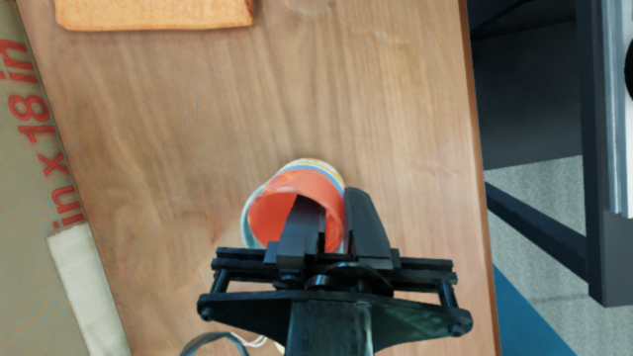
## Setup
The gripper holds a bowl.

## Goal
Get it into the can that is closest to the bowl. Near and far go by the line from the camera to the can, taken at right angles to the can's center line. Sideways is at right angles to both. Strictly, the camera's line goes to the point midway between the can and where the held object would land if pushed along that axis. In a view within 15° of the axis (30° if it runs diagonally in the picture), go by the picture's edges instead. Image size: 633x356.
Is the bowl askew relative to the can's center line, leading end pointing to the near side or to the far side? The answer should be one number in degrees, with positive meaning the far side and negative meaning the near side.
-25
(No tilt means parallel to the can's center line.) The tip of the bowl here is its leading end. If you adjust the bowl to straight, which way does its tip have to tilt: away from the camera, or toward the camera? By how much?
Away from the camera, 25 degrees
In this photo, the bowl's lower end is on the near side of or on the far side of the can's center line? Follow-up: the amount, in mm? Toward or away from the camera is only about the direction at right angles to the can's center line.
near side, 29.4 mm
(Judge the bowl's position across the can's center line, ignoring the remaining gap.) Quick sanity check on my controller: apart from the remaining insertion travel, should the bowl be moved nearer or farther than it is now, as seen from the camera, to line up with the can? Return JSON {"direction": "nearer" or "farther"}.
{"direction": "farther"}
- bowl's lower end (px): [309, 188]
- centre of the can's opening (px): [293, 230]
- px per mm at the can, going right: 1.7
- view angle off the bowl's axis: 40°
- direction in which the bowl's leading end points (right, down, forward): [0.22, -0.57, 0.79]
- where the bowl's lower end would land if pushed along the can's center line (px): [311, 185]
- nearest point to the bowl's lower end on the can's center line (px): [290, 235]
